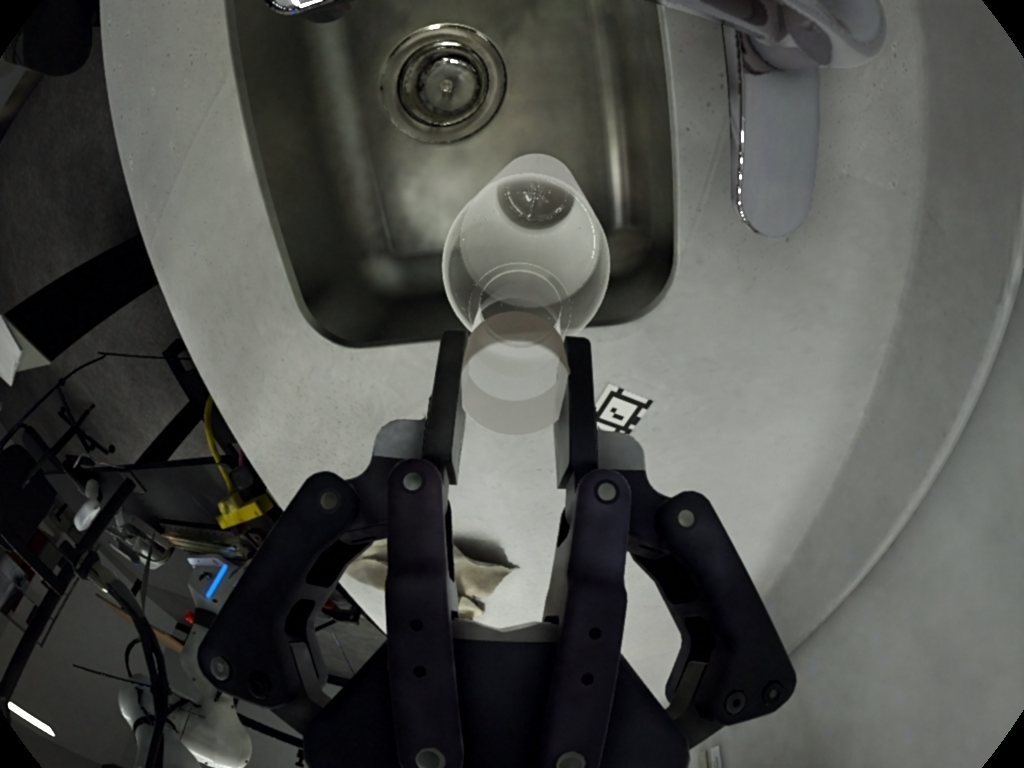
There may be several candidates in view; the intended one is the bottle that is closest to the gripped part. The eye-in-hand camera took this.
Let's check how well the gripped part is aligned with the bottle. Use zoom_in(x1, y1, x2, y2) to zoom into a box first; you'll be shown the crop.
zoom_in(390, 170, 610, 390)
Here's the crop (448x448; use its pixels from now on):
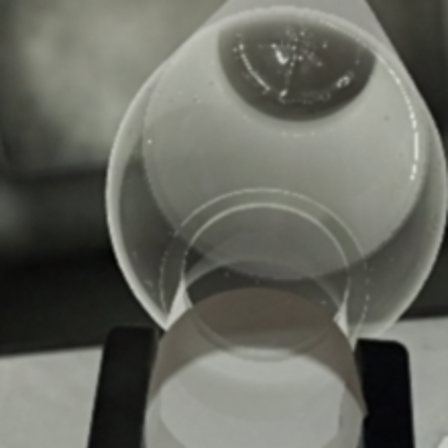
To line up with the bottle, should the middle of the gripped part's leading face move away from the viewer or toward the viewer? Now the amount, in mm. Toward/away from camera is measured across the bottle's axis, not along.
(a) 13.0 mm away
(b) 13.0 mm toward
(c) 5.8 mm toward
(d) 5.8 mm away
c
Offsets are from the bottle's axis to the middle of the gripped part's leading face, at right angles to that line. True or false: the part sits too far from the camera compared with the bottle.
True
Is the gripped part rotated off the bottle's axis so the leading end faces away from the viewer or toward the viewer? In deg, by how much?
2.7 degrees away
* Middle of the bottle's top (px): (263, 292)
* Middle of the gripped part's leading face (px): (254, 384)
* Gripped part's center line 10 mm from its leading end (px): (254, 420)
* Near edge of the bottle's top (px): (277, 193)
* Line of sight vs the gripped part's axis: 28.8 degrees
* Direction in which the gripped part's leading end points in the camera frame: [0.00, -0.53, 0.85]
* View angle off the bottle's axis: 25.1 degrees
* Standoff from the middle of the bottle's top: 18.4 mm
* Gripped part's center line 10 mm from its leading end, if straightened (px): (249, 422)
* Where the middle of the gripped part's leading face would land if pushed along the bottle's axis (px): (262, 325)
